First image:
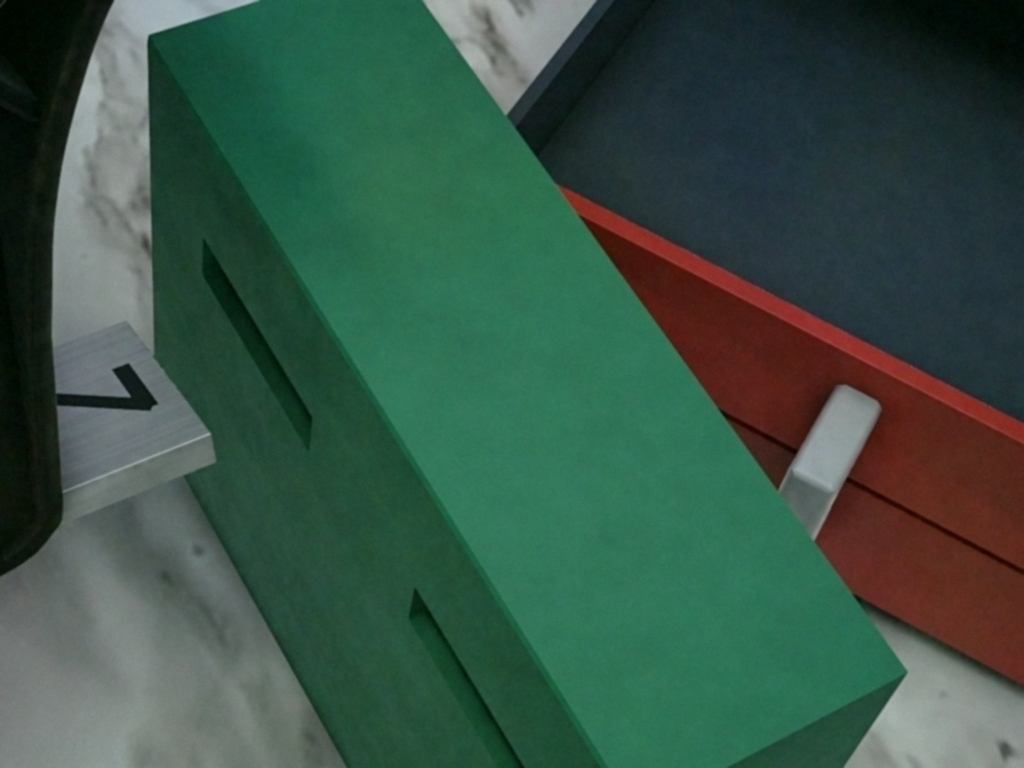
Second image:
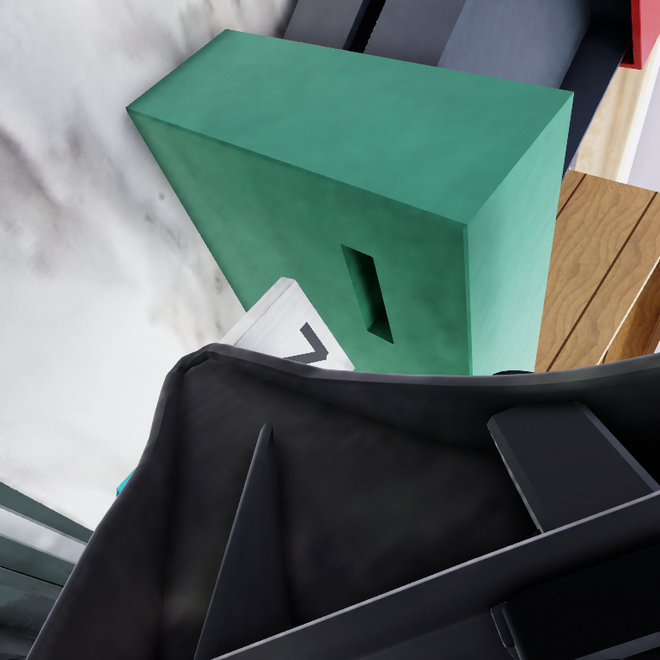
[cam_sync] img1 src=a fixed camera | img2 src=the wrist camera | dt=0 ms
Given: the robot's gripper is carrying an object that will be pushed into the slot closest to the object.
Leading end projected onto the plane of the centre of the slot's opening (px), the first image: (250, 357)
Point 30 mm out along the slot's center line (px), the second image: (299, 381)
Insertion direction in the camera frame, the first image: [0.85, -0.35, 0.38]
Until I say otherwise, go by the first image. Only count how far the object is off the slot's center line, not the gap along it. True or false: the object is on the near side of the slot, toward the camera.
False
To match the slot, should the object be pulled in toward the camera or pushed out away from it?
Pulled in
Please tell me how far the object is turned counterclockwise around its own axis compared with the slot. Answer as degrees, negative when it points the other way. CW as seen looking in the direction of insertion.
+19
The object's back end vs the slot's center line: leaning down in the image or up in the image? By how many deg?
0°
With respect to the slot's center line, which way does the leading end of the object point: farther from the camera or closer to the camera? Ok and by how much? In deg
1° closer
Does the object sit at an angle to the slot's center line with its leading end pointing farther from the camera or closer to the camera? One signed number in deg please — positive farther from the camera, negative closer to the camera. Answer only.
-1
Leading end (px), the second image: (320, 324)
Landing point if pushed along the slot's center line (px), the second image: (352, 287)
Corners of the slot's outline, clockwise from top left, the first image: (202, 236), (312, 417), (309, 453), (202, 274)
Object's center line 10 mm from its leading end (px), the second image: (296, 351)
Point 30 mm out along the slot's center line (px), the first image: (76, 411)
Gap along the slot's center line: 14.0 mm
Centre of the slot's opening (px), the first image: (255, 343)
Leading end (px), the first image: (170, 388)
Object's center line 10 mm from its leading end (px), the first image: (111, 411)
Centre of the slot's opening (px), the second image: (369, 298)
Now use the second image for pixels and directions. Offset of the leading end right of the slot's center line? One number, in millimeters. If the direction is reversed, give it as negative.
-5.4
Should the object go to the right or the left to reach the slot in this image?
The right
